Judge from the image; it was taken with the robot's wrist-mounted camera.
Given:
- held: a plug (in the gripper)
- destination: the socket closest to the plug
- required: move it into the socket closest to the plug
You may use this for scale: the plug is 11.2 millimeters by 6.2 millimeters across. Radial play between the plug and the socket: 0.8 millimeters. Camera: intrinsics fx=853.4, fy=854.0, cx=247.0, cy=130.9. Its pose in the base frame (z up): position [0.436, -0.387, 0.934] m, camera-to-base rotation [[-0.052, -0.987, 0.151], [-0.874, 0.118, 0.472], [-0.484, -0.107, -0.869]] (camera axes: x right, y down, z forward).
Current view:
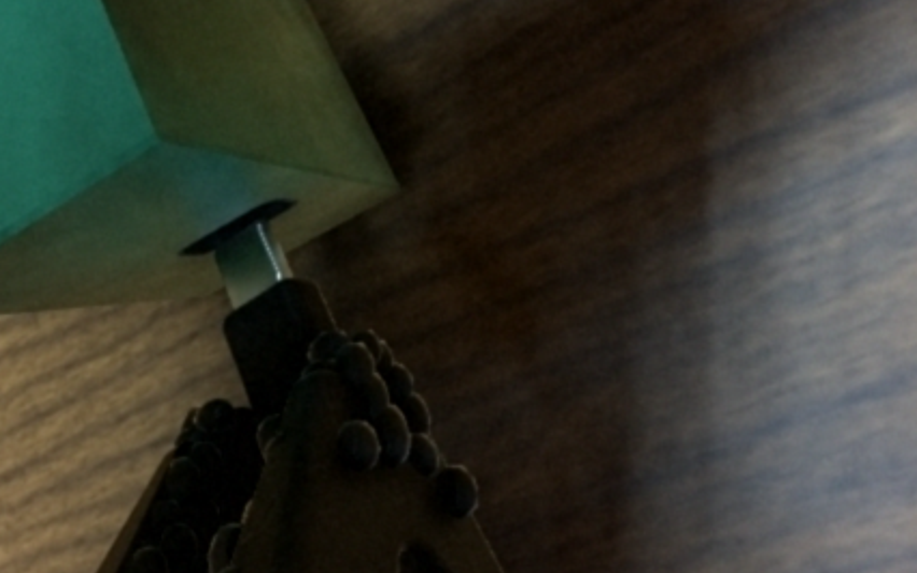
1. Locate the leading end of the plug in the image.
(239, 233)
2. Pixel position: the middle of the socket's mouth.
(238, 228)
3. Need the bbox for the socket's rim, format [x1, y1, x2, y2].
[175, 199, 299, 253]
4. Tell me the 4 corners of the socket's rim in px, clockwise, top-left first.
(175, 253), (269, 199), (299, 203), (210, 253)
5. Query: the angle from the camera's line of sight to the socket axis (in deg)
77
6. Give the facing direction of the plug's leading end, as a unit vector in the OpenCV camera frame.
[-0.37, -0.83, 0.42]
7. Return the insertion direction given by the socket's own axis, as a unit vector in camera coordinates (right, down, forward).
[-0.39, -0.86, 0.32]
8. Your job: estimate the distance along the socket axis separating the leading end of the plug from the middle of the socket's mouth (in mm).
0.6
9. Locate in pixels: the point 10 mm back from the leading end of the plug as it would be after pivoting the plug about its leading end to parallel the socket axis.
(275, 318)
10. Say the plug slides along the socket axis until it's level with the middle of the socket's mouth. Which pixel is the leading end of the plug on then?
(237, 229)
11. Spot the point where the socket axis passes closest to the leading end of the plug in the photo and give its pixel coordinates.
(240, 232)
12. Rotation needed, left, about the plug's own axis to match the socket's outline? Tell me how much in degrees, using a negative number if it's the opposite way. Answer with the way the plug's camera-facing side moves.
-11
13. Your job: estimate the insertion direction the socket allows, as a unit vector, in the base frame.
[0.92, 0.39, 0.00]
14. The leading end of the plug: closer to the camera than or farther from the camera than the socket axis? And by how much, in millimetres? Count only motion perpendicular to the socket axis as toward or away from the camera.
0.3 mm farther
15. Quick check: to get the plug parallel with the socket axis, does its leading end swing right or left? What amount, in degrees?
1 degree left
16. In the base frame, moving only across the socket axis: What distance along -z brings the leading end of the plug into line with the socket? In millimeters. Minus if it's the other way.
-0.2
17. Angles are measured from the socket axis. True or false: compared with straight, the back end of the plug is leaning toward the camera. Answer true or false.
true
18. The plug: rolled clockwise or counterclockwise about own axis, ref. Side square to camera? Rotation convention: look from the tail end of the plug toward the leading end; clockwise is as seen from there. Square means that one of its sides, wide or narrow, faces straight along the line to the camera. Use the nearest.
counterclockwise
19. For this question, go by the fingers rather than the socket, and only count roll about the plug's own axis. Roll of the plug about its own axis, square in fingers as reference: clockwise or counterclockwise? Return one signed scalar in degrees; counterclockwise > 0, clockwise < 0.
-1
